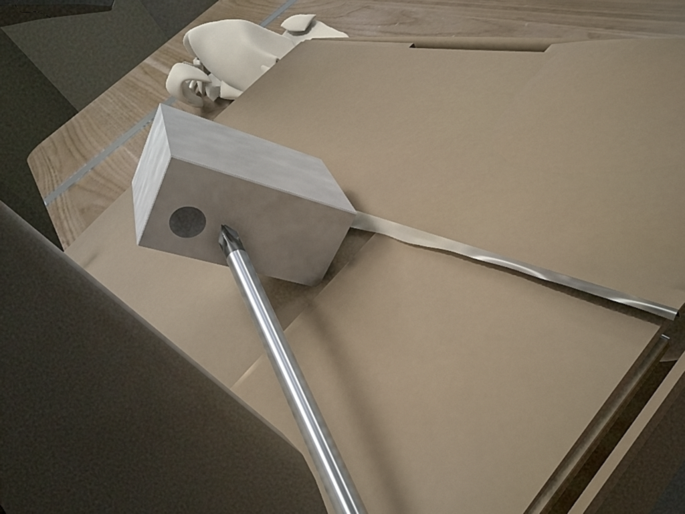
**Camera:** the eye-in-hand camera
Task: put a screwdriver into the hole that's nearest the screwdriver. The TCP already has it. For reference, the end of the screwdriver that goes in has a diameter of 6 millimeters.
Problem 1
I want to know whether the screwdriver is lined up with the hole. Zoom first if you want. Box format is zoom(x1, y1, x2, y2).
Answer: zoom(130, 150, 300, 320)
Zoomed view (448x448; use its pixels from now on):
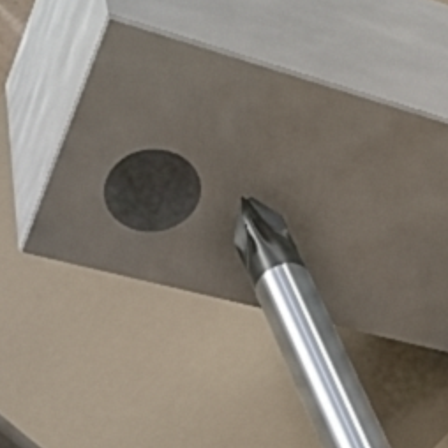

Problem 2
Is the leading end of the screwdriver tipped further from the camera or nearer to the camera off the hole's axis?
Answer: nearer

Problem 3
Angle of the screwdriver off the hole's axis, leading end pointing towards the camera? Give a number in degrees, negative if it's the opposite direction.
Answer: 12

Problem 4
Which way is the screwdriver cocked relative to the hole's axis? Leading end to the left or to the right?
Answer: left

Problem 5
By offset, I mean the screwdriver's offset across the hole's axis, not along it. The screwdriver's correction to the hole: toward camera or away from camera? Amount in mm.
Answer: Toward camera, 2.5 mm.
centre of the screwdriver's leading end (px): (245, 201)
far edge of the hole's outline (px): (163, 230)
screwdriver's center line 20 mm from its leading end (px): (299, 322)
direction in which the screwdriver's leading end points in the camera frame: [-0.40, -0.66, 0.63]
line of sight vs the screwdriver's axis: 43°
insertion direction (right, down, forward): [-0.30, -0.54, 0.79]
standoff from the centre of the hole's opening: 2.6 mm
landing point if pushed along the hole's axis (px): (242, 189)
